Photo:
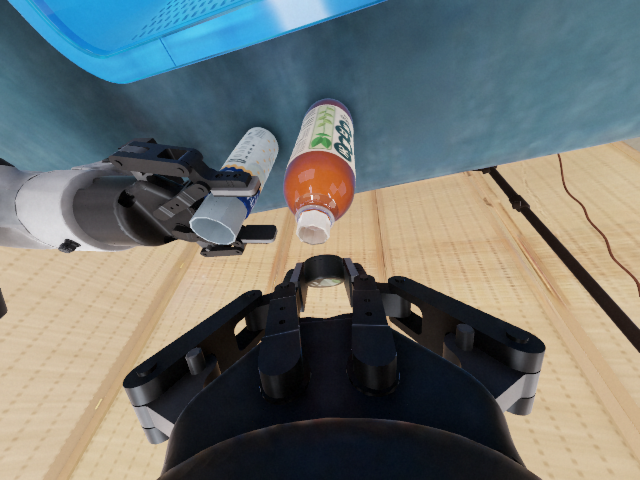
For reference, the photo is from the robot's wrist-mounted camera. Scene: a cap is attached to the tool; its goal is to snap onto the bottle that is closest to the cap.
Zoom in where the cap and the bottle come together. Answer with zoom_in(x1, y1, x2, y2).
zoom_in(260, 210, 360, 310)
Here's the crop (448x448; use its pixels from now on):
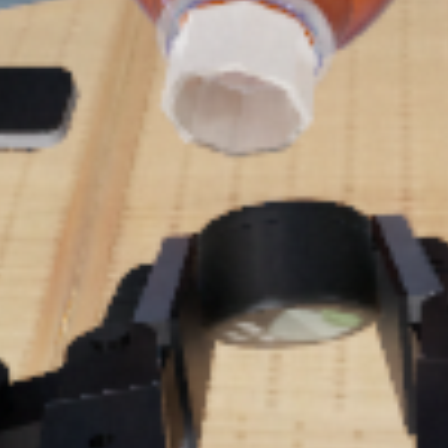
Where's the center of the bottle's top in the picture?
[236, 114]
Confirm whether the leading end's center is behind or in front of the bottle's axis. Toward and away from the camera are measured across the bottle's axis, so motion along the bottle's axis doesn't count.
Behind
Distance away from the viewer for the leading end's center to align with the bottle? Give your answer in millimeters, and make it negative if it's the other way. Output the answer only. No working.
-18
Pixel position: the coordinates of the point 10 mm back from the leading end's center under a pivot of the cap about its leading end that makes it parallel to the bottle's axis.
[278, 284]
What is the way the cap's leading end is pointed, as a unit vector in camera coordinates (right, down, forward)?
[-0.09, -0.88, 0.46]
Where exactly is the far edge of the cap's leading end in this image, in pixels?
[275, 261]
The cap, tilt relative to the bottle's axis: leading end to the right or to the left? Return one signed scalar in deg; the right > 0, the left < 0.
-10.6
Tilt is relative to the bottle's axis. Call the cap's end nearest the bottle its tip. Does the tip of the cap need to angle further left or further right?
Further right
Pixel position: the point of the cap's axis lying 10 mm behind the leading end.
[288, 287]
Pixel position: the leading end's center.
[283, 232]
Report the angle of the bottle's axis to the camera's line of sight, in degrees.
52.2
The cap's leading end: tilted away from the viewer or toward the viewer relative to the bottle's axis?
Toward
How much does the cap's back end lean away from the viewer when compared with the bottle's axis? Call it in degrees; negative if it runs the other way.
8.7
